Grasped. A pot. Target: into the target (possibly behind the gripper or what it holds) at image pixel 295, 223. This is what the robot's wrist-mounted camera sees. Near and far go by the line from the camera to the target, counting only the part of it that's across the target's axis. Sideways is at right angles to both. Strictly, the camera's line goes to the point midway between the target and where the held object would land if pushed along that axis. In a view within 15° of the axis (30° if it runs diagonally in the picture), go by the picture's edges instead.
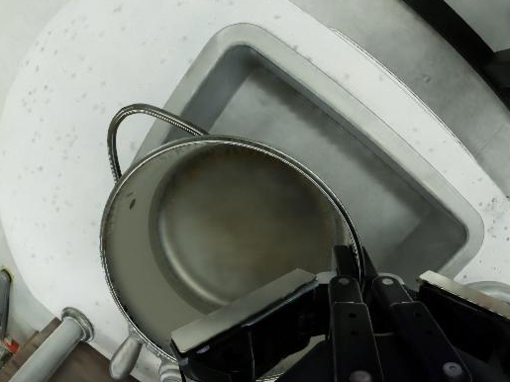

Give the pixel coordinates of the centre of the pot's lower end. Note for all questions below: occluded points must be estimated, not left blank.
[246, 233]
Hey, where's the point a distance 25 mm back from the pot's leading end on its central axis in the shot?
[237, 249]
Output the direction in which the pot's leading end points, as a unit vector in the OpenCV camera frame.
[0.04, -0.31, 0.95]
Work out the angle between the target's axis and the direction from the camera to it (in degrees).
21
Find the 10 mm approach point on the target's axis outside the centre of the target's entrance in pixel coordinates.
[294, 229]
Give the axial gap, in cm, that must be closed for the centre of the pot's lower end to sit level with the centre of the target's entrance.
3.38 cm
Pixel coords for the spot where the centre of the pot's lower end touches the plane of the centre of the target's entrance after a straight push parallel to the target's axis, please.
[256, 215]
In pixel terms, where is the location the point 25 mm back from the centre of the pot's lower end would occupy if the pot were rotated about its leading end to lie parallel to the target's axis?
[237, 250]
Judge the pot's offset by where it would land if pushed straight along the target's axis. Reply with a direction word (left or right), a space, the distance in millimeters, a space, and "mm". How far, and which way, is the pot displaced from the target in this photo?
left 28.3 mm
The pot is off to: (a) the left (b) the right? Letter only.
a
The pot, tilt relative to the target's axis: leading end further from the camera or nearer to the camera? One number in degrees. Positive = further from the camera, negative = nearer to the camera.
2
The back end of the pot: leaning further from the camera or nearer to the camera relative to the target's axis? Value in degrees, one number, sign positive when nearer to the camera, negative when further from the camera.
2
